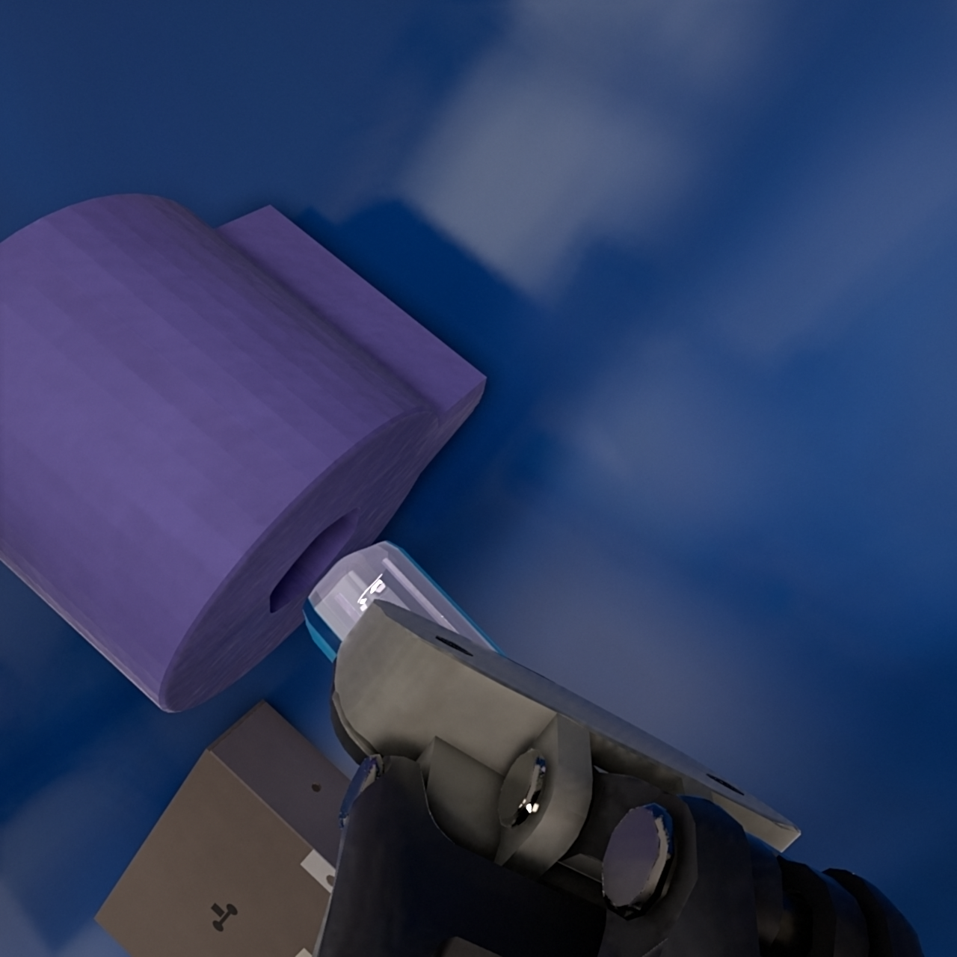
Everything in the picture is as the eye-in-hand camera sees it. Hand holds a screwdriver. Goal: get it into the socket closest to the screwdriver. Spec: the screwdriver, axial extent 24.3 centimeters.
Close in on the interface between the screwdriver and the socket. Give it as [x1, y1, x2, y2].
[230, 470, 430, 670]
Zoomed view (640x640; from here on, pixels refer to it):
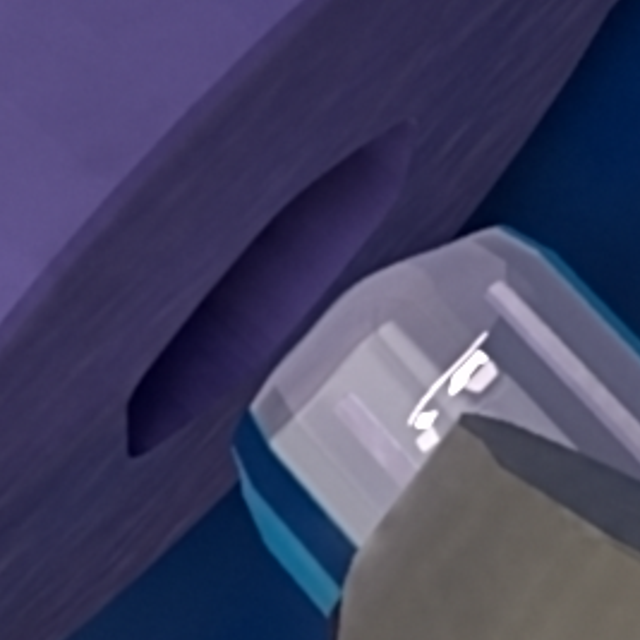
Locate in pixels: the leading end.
[359, 341]
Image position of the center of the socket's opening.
[274, 288]
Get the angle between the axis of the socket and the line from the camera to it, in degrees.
78°
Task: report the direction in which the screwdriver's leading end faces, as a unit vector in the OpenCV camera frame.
[-0.68, -0.64, 0.35]
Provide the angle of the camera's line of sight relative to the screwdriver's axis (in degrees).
68°
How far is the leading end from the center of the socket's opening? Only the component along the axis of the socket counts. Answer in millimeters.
5.4 mm
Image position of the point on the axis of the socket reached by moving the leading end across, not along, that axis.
[345, 349]
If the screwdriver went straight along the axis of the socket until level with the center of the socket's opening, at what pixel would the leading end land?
[289, 280]
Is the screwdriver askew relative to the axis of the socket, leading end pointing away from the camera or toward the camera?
Away
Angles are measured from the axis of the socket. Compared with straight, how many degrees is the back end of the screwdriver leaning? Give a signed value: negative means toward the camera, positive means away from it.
-12°
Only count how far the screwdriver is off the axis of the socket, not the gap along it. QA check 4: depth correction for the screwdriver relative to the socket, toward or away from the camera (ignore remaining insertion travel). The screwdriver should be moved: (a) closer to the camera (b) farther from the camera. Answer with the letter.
a
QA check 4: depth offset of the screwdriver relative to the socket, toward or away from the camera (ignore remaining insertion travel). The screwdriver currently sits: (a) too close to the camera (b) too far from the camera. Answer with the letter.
b
